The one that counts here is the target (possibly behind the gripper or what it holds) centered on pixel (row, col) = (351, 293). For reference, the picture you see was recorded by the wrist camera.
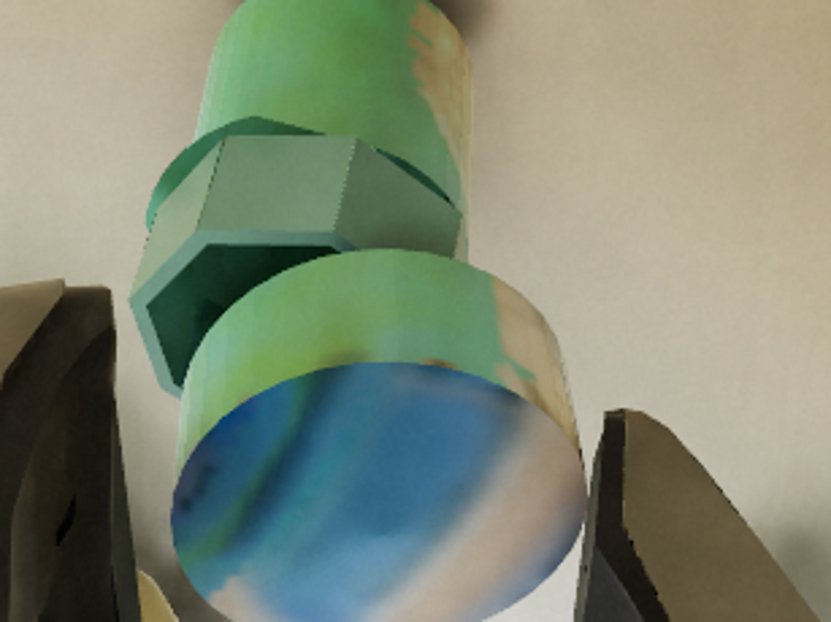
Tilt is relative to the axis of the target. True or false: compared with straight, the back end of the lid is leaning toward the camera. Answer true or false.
true
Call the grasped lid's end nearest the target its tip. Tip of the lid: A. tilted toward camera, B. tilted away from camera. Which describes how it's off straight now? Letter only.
B
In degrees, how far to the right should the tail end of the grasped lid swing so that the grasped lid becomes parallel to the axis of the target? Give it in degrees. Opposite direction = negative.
-6
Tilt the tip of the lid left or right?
Right
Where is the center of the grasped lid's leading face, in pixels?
(371, 409)
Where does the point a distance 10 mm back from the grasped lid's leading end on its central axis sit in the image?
(368, 496)
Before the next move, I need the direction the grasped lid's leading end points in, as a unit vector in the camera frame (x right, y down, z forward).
[0.04, -0.76, 0.64]
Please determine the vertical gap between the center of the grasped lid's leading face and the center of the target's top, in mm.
5 mm
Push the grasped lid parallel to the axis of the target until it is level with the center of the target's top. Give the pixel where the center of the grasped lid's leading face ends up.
(380, 366)
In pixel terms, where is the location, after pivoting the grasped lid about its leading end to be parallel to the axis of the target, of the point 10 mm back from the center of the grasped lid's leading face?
(350, 509)
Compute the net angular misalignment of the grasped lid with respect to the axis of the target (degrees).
12°
